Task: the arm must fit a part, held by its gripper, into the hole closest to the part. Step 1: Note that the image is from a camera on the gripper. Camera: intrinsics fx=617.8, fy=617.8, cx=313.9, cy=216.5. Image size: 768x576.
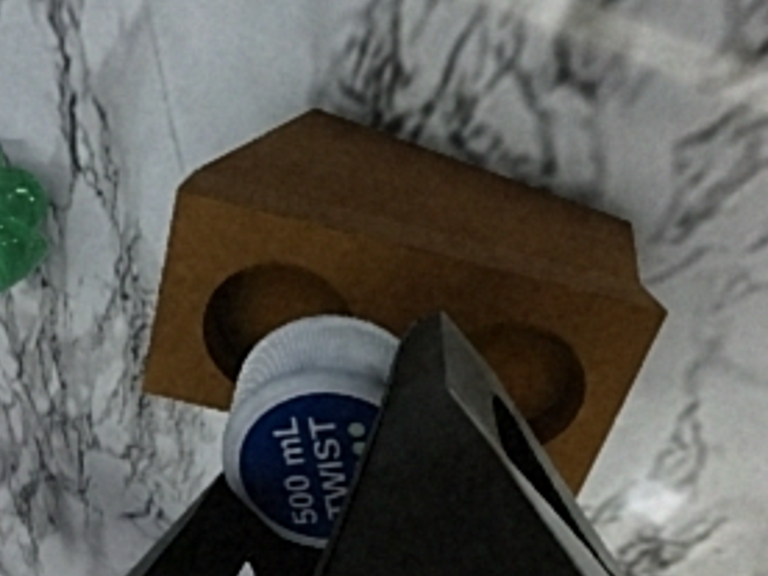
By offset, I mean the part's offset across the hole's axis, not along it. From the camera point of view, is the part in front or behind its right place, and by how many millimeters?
In front, 7.2 mm

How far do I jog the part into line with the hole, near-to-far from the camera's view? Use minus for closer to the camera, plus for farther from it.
+7.2 mm

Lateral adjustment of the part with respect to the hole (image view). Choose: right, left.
Left
